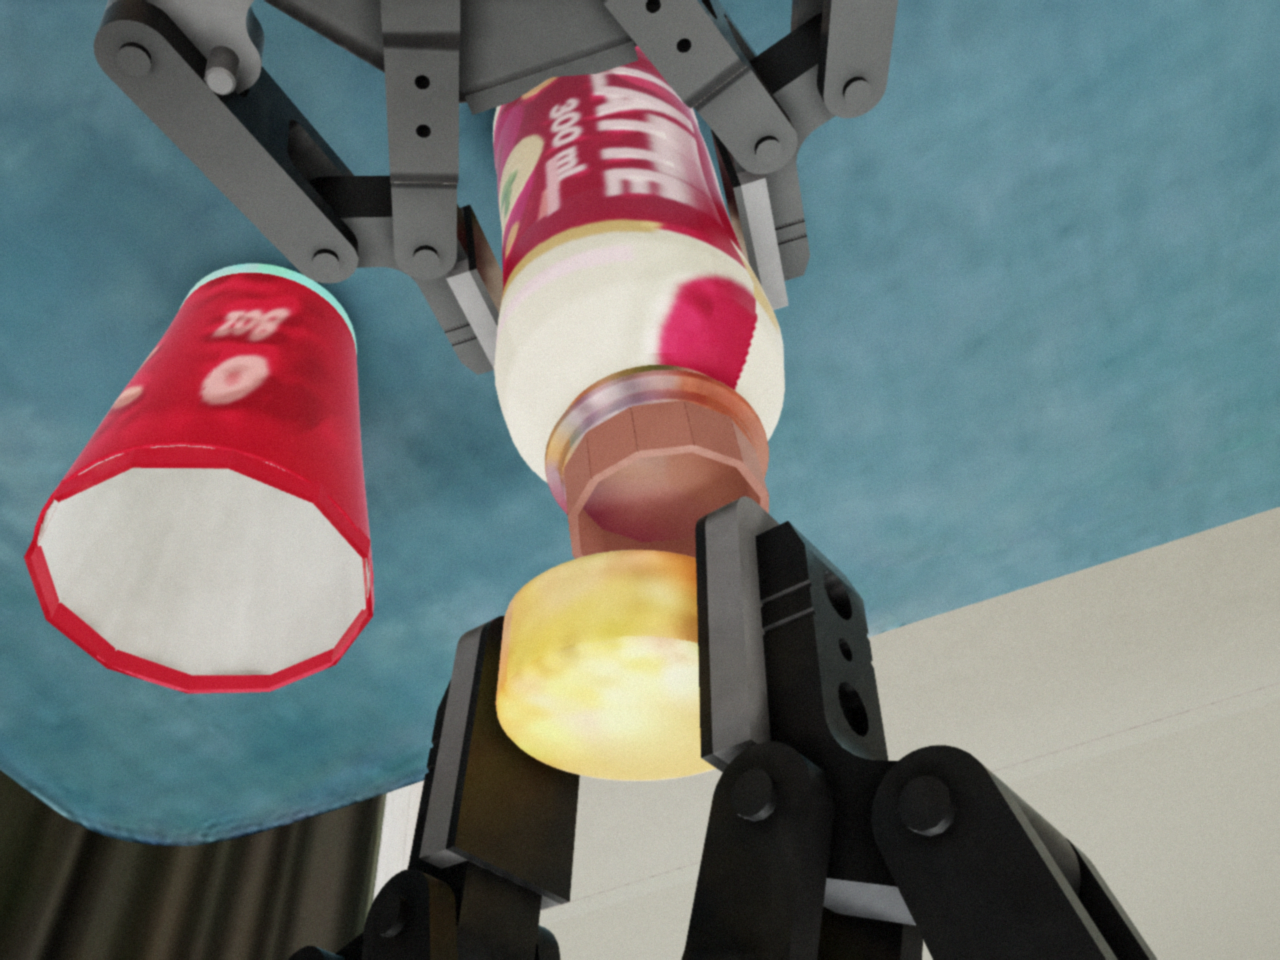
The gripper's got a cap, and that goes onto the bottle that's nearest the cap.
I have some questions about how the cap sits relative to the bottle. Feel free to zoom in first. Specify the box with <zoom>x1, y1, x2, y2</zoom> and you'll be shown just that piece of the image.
<zoom>320, 330, 820, 830</zoom>
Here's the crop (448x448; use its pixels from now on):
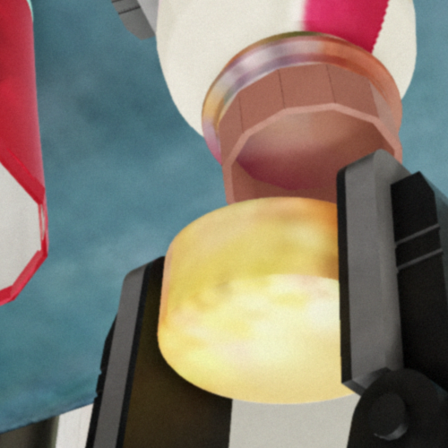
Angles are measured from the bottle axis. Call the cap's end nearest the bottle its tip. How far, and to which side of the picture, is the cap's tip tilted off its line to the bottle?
8.4° to the right
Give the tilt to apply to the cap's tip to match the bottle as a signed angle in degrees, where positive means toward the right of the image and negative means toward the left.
-8.4°
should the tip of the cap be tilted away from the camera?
yes
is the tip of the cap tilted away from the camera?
no
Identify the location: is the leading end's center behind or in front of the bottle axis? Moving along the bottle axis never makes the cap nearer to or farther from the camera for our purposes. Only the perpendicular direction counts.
in front
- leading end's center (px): (284, 263)
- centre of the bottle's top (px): (313, 175)
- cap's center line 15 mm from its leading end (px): (282, 344)
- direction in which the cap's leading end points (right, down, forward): [0.02, -0.73, 0.68]
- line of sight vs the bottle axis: 42.5°
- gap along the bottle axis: 21.2 mm
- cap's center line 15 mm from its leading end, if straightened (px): (295, 336)
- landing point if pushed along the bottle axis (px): (271, 177)
